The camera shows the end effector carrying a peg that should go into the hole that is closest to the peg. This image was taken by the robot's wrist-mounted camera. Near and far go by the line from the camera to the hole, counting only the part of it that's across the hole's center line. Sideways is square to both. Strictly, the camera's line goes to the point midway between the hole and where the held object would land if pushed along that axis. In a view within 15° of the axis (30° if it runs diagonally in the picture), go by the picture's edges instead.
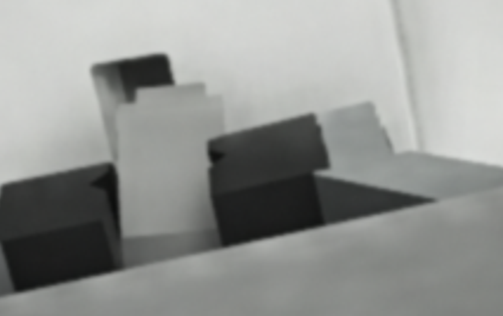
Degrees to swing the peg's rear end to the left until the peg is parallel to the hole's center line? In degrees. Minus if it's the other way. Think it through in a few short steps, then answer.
Leading end at (179, 175)
10 mm back along its center line: (180, 214)
If it were straight, that would be at (159, 213)
The difference has a component of 19.3 px to the right
At about 11.14 px/mm, that's 19.3 / 11.14 = 1.7 mm
Its rear end leans asin(1.7 / 10) = 10° that way, so its leading end points to the left
=> 10
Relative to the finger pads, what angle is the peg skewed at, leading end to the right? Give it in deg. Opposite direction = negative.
0
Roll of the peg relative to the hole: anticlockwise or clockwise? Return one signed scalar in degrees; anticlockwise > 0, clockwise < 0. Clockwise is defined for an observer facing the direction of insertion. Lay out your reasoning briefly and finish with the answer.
Across its leading end, its midline runs from (146, 178) to (213, 172)
Matched to the hole, that would run from (146, 182) to (213, 168)
So it's rolled about 7° clockwise
=> -7
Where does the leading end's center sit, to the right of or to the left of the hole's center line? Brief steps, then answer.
Leading end at (179, 175), hole at (151, 159)
Gap along the axis ≈ 3.3 mm
Pushed straight in, it lands at (186, 164)
Its miss has a component of 32.3 px to the right
Scale that way ≈ 10.24 px/mm
Offset = 32.3 / 10.24 = 3.2 mm
=> Right
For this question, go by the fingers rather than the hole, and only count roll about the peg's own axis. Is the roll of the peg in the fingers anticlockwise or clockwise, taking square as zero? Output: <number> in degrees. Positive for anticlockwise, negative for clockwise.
-8
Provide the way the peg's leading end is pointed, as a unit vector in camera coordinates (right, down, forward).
[0.00, -0.35, 0.94]
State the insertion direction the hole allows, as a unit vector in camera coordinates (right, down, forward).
[0.19, -0.34, 0.92]
